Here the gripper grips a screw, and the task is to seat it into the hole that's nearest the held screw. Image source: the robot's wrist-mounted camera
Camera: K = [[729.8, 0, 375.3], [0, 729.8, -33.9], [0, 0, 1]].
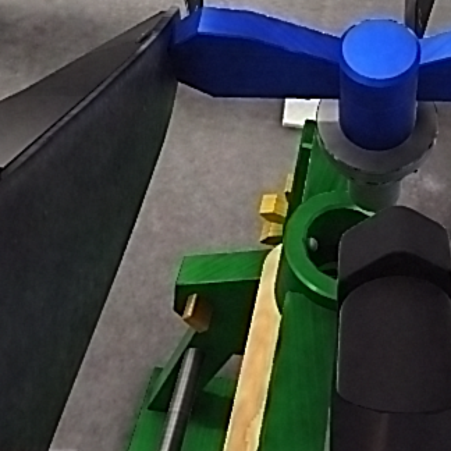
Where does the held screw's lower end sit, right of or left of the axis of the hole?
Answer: Right
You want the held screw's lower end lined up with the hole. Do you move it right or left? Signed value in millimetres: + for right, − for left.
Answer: -2.6
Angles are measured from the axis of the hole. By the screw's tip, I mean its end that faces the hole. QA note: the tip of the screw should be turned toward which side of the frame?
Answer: Left
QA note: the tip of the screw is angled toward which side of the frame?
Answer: Right
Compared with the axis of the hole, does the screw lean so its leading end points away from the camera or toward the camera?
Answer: Away
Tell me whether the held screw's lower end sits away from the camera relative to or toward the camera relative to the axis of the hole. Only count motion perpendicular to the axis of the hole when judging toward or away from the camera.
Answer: Away
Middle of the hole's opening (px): [348, 240]
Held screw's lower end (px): [374, 189]
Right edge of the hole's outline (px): [389, 253]
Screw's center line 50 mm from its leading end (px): [379, 56]
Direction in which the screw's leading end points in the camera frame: [-0.02, 0.69, 0.72]
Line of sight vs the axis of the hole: 37.7 degrees
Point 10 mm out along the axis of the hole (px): [355, 213]
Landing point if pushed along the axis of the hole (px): [362, 232]
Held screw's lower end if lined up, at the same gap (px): [359, 197]
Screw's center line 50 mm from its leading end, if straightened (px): [425, 14]
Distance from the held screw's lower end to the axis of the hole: 4.3 mm
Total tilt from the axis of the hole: 16.9 degrees
